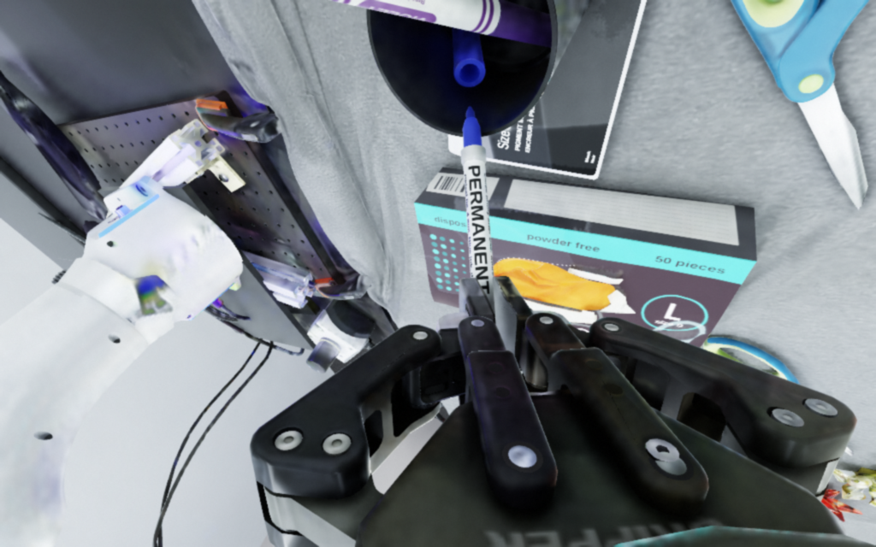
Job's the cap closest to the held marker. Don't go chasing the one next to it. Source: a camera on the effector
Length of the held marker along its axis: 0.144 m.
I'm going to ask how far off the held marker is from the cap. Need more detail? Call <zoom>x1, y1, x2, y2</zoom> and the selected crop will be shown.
<zoom>390, 40, 540, 190</zoom>
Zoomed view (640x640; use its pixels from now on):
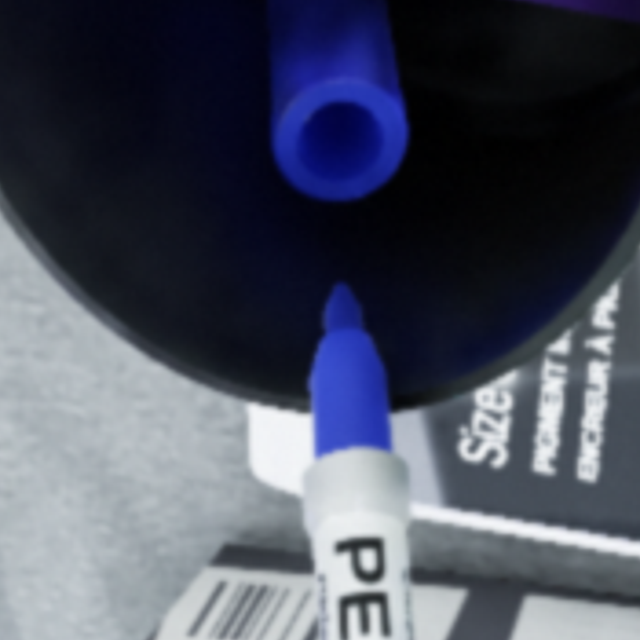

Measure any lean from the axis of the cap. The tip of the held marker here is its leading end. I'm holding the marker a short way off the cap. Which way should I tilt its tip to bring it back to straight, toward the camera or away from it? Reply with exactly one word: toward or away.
away

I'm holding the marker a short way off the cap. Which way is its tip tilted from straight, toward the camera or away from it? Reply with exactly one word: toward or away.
toward

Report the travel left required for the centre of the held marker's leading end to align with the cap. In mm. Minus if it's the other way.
-2

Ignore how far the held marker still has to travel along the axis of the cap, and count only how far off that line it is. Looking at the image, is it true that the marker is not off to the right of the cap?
Yes

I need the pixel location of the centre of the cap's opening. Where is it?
[340, 142]

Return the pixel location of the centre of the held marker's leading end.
[340, 287]

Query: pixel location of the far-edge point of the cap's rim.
[343, 179]

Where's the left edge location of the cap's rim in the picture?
[299, 148]

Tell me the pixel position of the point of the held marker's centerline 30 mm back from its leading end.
[359, 536]

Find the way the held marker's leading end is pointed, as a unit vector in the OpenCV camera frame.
[-0.05, -0.97, 0.22]

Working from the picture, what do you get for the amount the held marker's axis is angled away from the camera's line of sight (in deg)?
55 degrees

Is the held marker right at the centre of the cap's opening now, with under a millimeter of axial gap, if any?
No

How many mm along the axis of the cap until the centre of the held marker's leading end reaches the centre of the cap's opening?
26 mm

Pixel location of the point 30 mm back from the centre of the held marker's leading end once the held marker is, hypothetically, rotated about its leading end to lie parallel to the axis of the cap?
[359, 477]

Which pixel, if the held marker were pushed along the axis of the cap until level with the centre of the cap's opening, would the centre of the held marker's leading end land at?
[327, 144]
